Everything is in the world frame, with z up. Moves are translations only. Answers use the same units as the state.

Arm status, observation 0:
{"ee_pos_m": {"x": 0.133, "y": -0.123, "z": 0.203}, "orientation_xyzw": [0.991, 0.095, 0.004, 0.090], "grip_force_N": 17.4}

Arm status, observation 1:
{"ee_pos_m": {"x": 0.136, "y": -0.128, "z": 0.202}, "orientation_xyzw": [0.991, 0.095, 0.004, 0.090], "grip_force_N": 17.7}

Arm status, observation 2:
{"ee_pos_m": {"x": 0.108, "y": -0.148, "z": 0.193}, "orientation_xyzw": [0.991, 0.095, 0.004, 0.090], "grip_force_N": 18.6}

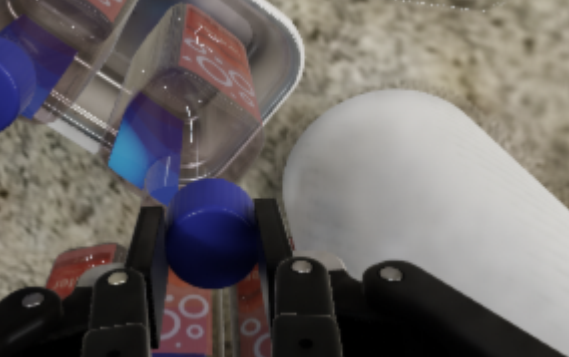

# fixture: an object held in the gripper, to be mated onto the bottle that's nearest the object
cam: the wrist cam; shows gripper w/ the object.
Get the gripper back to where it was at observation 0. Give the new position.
{"x": 0.133, "y": -0.123, "z": 0.203}
